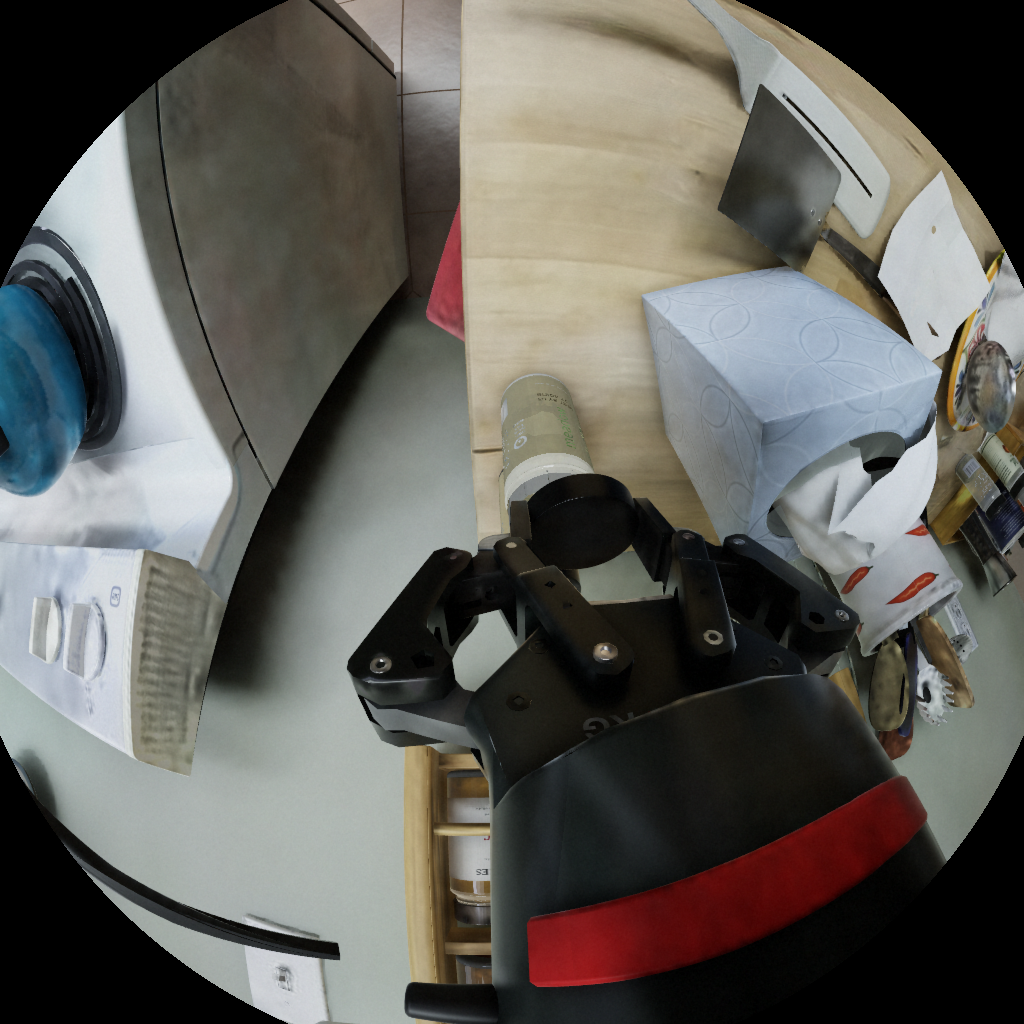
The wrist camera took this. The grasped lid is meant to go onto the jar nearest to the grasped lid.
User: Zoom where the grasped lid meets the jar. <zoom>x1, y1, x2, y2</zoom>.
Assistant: <zoom>490, 400, 700, 610</zoom>
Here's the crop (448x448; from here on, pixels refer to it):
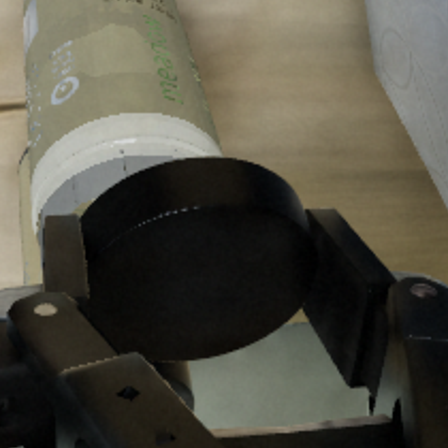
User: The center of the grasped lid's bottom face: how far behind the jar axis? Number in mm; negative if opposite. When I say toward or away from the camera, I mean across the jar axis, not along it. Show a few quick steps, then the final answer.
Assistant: Leading end at (188, 245), jar at (140, 251)
Gap along the axis ≈ 5.8 mm
Pushed straight on, it lands at (184, 224)
Its miss has a component of 18.1 px toward the viewer
Scale that way ≈ 2.99 px/mm
Offset = 18.1 / 2.99 = 6.1 mm
=> -6.1
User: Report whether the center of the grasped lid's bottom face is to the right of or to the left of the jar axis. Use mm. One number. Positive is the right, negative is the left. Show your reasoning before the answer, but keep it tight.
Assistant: Leading end at (188, 245), jar at (140, 251)
Gap along the axis ≈ 5.8 mm
Pushed straight on, it lands at (184, 224)
Its miss has a component of 48.4 px to the right
Scale that way ≈ 4.59 px/mm
Offset = 48.4 / 4.59 = 10.5 mm
=> 10.5
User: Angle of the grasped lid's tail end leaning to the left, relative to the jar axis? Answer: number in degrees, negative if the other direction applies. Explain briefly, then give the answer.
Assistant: Leading end at (188, 245)
10 mm back along its center line: (197, 281)
If it were straight, that would be at (196, 282)
The difference has a component of 0.4 px to the right
At about 4.93 px/mm, that's 0.4 / 4.93 = 0.1 mm
Its tail end leans asin(0.1 / 10) = 1° that way, so its leading end points to the left
=> -1
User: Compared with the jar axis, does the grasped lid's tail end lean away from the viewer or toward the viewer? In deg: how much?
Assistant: 1° toward
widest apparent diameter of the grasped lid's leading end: 240 px
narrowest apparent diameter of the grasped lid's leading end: 156 px
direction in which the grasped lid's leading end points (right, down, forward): [-0.06, -0.73, 0.68]
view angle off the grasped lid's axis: 49°
